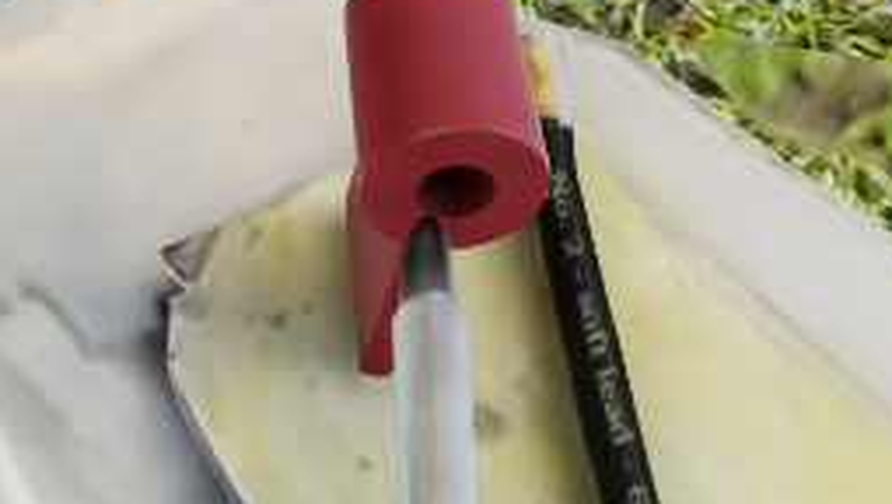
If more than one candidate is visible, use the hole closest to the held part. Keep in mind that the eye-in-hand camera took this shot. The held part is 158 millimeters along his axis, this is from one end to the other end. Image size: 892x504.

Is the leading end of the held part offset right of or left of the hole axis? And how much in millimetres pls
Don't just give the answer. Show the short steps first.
Leading end at (428,223), hole at (456,192)
Gap along the axis ≈ 5.1 mm
Pushed straight in, it lands at (424,195)
Its miss has a component of 31.3 px left
Scale that way ≈ 6.7 px/mm
Offset = 31.3 / 6.7 = 4.7 mm
Final answer: 4.7 mm left
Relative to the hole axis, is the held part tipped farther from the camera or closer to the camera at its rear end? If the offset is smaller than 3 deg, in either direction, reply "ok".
closer
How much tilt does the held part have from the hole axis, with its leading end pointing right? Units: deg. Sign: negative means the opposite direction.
4
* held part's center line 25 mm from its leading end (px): (429,335)
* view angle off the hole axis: 52 deg
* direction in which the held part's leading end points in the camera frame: [0.02, -0.41, 0.91]
